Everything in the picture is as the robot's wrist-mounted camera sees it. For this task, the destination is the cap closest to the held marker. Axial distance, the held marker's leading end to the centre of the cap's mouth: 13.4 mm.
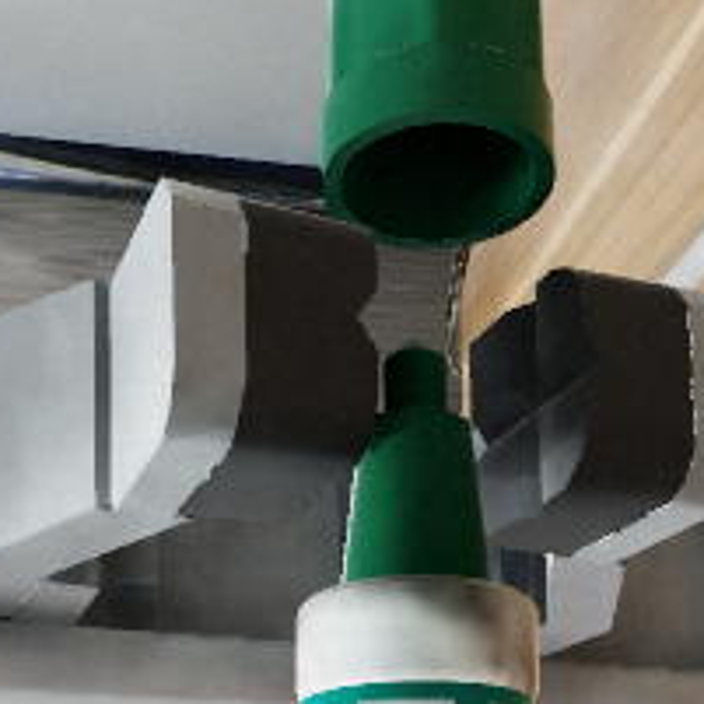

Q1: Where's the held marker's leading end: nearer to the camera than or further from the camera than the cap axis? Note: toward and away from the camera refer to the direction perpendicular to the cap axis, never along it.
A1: Nearer

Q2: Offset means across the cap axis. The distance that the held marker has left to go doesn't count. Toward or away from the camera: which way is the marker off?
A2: Toward the camera

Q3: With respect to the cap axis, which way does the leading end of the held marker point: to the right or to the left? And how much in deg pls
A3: Right, 0.8°

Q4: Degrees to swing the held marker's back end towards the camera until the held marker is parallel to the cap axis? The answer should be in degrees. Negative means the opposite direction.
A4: -0.6
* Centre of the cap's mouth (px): (437, 186)
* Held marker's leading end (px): (414, 337)
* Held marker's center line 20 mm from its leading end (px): (416, 608)
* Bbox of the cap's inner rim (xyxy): [339, 122, 537, 240]
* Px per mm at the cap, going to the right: 13.3
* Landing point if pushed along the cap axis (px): (411, 160)
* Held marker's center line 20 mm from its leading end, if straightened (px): (420, 608)
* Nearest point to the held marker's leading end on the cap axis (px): (441, 356)
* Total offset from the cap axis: 3.8 mm
